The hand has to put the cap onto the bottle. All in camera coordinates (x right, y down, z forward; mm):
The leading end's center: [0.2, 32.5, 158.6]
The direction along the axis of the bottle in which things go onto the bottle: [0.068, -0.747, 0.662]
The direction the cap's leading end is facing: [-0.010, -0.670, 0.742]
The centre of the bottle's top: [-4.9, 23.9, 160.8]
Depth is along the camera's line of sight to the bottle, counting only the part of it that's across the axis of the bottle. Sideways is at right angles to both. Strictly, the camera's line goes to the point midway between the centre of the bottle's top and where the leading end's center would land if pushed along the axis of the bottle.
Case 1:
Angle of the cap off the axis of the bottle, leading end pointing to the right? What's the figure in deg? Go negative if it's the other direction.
-4
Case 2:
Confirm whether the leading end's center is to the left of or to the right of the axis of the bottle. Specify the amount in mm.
5.8 mm right
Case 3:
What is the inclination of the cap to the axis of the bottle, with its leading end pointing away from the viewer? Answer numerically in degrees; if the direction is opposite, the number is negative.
+7
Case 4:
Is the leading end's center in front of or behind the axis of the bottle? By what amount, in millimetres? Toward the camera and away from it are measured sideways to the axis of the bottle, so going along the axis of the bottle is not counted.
3.7 mm behind
